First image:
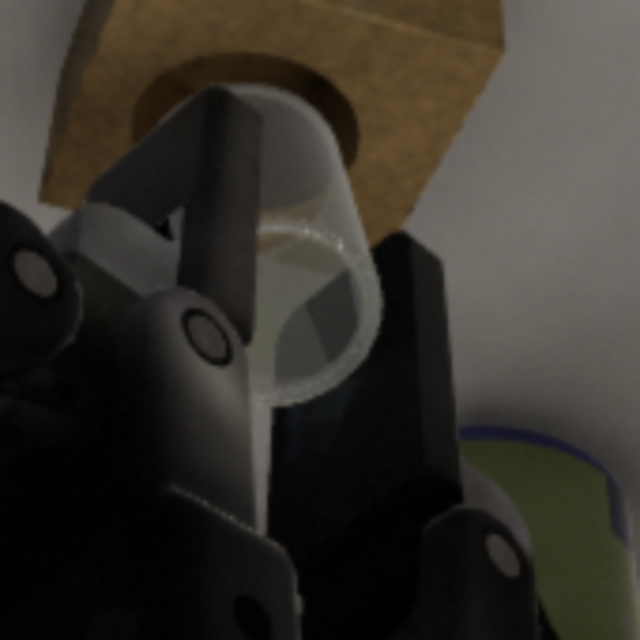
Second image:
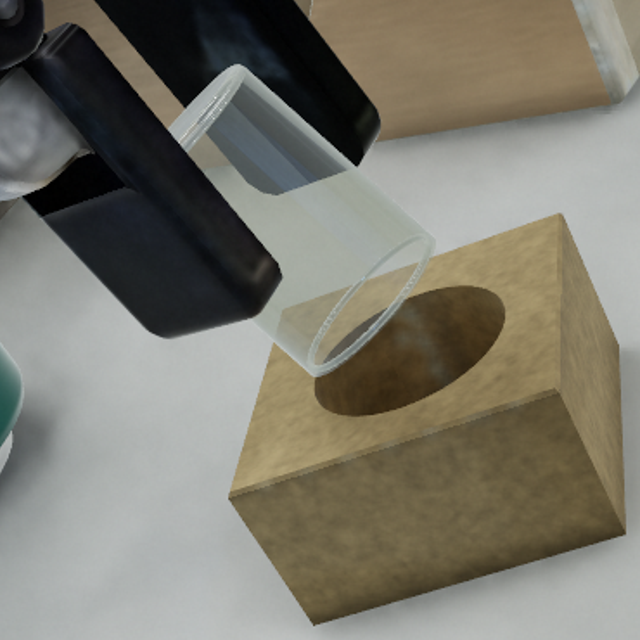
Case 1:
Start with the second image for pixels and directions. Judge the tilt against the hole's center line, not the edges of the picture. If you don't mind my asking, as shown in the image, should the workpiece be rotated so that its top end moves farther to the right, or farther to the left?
Its top end should move 20° farther to the right.

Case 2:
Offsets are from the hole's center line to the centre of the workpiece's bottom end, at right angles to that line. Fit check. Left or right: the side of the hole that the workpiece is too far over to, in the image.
Left

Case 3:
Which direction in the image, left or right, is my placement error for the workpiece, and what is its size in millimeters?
Left, 1.6 mm

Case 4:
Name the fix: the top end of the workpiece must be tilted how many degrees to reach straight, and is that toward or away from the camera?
10 degrees toward the camera
